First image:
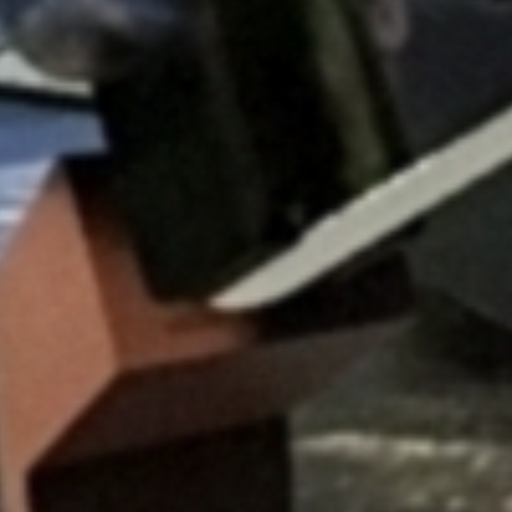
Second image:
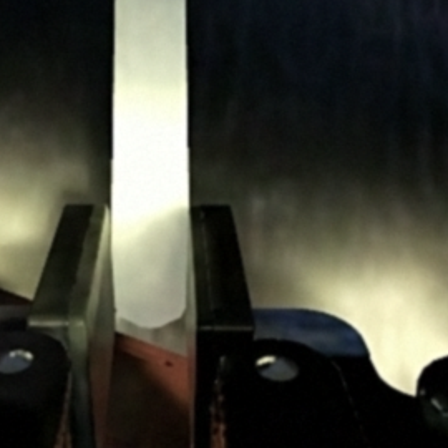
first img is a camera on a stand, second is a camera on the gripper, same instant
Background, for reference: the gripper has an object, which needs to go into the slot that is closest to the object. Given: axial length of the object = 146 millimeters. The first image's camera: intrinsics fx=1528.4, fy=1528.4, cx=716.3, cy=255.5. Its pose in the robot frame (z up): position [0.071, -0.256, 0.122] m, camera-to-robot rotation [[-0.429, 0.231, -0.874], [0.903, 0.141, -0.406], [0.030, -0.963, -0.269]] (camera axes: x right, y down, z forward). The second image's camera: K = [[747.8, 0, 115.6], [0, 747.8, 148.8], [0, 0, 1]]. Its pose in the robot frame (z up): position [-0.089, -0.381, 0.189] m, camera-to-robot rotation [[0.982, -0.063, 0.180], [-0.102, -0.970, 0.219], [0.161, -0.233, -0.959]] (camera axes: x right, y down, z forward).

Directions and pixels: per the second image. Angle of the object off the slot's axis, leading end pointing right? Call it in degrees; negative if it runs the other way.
+22
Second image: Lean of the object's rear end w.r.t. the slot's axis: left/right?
Left
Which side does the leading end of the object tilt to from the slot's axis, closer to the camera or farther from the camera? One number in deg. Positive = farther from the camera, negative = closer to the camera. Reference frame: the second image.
+8
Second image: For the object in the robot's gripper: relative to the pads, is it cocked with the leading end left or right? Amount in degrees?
Right, 2 degrees
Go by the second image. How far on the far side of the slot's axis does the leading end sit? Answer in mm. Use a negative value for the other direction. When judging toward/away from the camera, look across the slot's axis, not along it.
-0.1
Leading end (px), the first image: [227, 302]
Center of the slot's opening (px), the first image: [217, 317]
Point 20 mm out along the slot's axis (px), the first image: [269, 266]
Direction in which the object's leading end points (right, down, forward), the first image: [-0.80, 0.40, 0.45]
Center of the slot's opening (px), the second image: [136, 352]
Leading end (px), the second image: [151, 325]
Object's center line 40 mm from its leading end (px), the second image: [144, 90]
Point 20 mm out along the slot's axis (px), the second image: [182, 251]
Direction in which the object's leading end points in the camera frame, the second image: [0.04, 0.94, 0.33]
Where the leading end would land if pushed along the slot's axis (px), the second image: [138, 354]
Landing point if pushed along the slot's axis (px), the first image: [213, 316]
